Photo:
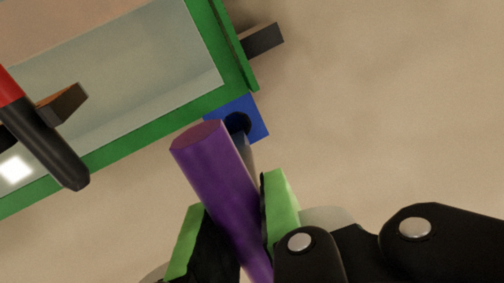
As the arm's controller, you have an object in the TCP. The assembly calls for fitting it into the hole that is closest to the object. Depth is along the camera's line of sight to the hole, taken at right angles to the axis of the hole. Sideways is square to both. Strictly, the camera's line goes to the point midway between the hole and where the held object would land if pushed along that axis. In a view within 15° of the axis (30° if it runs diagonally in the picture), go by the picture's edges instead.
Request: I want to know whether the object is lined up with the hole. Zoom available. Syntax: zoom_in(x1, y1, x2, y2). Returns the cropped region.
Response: zoom_in(170, 80, 270, 180)
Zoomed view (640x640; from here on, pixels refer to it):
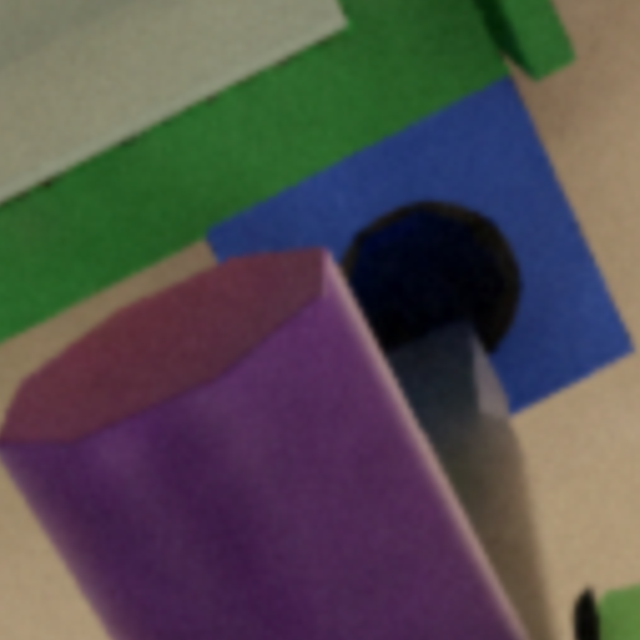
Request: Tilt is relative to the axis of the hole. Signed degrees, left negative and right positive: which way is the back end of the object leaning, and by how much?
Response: -9°
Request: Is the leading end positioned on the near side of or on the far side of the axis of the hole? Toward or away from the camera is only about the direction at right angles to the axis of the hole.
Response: far side
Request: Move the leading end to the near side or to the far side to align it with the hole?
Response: near side
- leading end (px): (442, 365)
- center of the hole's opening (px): (427, 293)
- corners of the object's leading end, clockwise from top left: (386, 346), (462, 312), (497, 383), (421, 416)
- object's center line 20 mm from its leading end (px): (451, 465)
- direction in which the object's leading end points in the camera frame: [-0.07, -0.38, 0.92]
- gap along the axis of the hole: 2.5 mm
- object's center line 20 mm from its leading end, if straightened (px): (498, 461)
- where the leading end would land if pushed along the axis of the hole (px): (435, 354)
